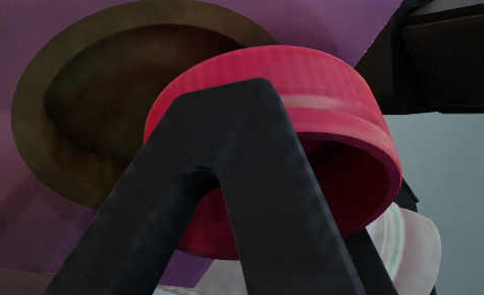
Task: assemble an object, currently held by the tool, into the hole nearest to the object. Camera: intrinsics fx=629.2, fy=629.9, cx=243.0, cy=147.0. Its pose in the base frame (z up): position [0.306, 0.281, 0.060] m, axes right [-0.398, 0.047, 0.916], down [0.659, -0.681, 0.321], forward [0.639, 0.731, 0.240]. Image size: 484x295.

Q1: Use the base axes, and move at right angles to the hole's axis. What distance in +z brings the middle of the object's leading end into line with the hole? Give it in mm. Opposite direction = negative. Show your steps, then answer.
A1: Move right ≈ -17.0 mm, along [-0.53, 0.25, 0.81]
Move away from the camera ≈ 0.5 mm, along [0.85, 0.08, 0.53]
z: -17.0 × 0.81 + 0.5 × 0.53 = -13.5 mm
Answer: -13.5

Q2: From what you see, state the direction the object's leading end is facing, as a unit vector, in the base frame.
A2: [-0.14, 0.96, -0.24]

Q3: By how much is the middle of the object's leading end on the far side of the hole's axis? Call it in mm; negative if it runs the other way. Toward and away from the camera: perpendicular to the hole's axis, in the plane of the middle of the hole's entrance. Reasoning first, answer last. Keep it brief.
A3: Leading end at (258, 118), hole at (161, 122)
Gap along the axis ≈ 6.1 mm
Pushed straight in, it lands at (250, 96)
Its miss has a component of 1.9 px toward the camera
Scale that way ≈ 4.05 px/mm
Offset = 1.9 / 4.05 = 0.5 mm
Answer: -0.5

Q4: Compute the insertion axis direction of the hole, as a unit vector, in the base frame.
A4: [0.07, 0.96, -0.26]

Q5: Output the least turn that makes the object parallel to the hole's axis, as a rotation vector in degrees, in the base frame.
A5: [-1, -3, -11]

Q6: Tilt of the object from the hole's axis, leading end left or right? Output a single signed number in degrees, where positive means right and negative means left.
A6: 7

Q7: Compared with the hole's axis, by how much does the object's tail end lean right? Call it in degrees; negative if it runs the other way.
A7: -7

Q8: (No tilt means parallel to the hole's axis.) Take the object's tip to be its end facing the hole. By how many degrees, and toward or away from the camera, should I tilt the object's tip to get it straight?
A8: 10 degrees, away from the camera.

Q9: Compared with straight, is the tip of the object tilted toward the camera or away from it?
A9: The tip is tilted 10° toward the camera.

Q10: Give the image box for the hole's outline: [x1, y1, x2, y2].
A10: [39, 24, 273, 199]

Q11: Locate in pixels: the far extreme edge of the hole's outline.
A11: (186, 194)

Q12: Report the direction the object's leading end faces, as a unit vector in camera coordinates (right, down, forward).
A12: [-0.12, -0.82, 0.55]

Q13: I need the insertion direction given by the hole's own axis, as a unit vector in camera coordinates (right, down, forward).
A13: [-0.22, -0.69, 0.69]

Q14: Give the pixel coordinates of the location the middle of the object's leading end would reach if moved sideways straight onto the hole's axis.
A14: (165, 145)
